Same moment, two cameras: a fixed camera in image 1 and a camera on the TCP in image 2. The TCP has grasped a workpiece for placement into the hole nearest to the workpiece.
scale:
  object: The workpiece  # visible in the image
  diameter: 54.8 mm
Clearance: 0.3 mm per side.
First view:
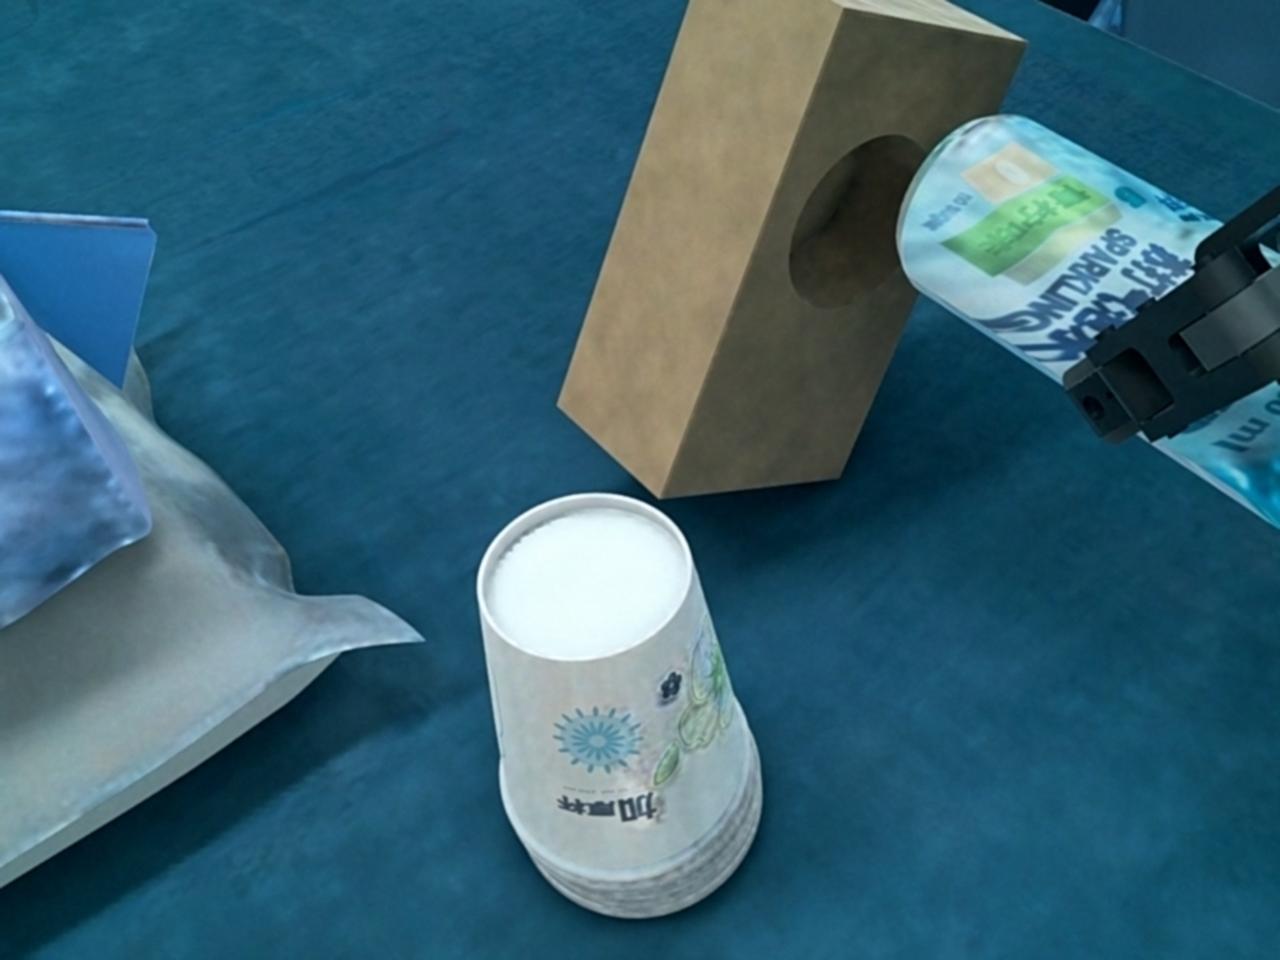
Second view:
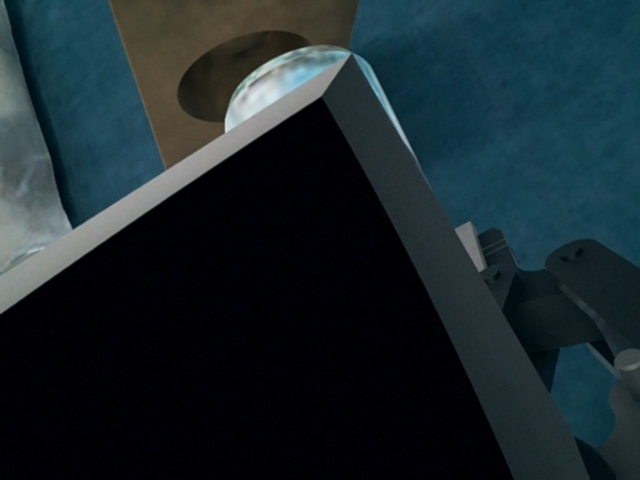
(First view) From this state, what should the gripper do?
Shift the workpiece 20.6 mm down in the image and 4.0 mm closer to the camera. Then guide it straight in.
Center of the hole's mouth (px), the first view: (861, 224)
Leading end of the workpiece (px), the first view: (957, 196)
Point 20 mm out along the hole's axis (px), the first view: (909, 255)
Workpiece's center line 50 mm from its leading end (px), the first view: (1094, 279)
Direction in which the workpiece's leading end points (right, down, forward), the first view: [-0.60, -0.54, 0.58]
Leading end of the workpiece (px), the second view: (293, 90)
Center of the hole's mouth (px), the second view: (248, 80)
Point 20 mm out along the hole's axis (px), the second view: (265, 124)
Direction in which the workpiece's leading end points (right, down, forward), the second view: [-0.38, -0.89, 0.26]
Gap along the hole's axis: 20.0 mm
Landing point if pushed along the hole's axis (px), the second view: (273, 43)
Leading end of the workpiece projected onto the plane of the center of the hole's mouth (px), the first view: (907, 166)

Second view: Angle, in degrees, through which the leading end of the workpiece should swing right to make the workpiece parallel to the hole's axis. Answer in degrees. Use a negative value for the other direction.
1

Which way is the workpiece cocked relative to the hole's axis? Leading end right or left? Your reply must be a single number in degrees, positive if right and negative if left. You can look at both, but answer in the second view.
-1
